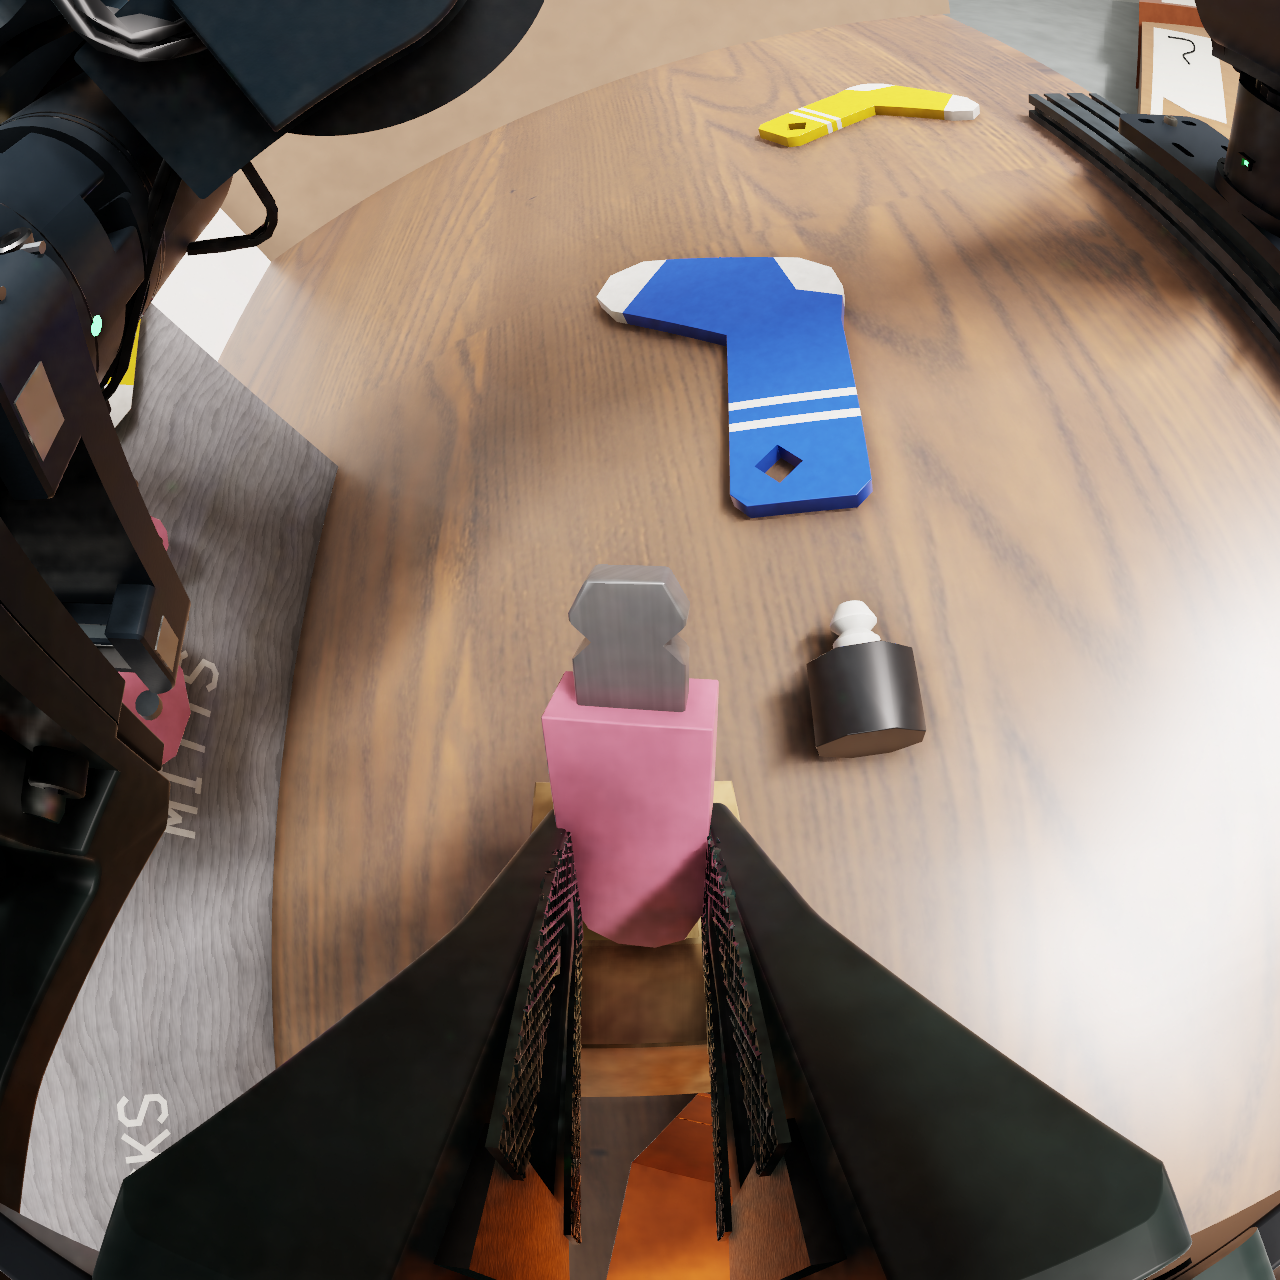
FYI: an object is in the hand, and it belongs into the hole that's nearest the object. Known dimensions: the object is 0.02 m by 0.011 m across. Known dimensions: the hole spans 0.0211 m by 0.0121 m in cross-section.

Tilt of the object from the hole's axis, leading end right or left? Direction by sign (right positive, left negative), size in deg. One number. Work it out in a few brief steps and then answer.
Leading end at (642, 919)
50 mm back along its center line: (631, 645)
If it were straight, that would be at (658, 670)
The difference has a component of 29.8 px left
At about 9.04 px/mm, that's 29.8 / 9.04 = 3.3 mm
Its tail end leans asin(3.3 / 50) = 4° that way, so its leading end points right
So: +4

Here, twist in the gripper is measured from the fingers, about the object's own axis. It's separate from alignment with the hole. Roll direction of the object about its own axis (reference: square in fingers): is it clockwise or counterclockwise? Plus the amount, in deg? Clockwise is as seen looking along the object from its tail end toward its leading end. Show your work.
Across its leading end, its midline runs from (610, 916) to (674, 923)
Square in the fingers, that would run from (609, 920) to (674, 918)
So it's rolled about 10° clockwise
So: Clockwise, 10°

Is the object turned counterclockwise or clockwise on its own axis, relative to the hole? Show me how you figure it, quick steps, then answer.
Across its leading end, its midline runs from (610, 916) to (674, 923)
Matched to the hole, that would run from (609, 921) to (674, 917)
So it's rolled about 12° clockwise
So: Clockwise

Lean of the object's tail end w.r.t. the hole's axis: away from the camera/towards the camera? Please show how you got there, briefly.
Leading end at (642, 919)
50 mm back along its center line: (631, 645)
If it were straight, that would be at (658, 670)
The difference has a component of 25.3 px away from the camera
At about 5.15 px/mm, that's 25.3 / 5.15 = 4.9 mm
Its tail end leans asin(4.9 / 50) = 6° that way, so its leading end points towards the camera
So: Away

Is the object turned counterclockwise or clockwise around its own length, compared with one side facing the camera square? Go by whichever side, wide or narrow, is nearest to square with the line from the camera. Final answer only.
Clockwise

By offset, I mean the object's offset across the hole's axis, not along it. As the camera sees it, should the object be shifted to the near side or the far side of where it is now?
the far side

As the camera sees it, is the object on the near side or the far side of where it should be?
the near side

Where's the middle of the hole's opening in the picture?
(637, 911)

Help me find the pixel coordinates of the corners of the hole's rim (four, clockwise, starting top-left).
(578, 884), (692, 882), (699, 937), (577, 940)

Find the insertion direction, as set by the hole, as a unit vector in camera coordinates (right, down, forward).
[-0.03, 0.84, 0.55]

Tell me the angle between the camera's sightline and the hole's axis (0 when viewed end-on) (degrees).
32°

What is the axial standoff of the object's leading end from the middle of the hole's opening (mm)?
8.5 mm

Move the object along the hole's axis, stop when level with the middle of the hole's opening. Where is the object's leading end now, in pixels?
(640, 944)
